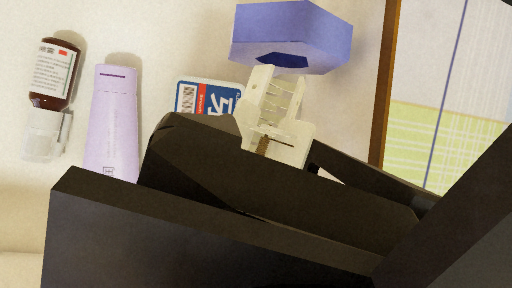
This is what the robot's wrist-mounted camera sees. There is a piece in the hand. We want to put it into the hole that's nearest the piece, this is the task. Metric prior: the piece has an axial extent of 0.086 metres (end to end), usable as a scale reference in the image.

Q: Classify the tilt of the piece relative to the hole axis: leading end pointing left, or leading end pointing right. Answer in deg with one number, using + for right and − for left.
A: 13

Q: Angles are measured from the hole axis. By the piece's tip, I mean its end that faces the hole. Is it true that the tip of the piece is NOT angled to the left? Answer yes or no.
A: yes
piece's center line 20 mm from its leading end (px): (270, 106)
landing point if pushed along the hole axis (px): (284, 54)

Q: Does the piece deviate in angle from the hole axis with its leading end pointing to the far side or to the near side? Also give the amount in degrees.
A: 1° to the far side
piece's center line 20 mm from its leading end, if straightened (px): (278, 108)
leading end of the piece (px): (282, 74)

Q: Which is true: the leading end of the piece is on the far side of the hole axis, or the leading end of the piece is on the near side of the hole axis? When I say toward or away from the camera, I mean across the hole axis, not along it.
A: near side
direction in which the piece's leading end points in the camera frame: [0.33, -0.94, 0.00]
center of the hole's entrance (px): (283, 60)
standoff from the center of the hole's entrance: 11 mm
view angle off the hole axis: 75°
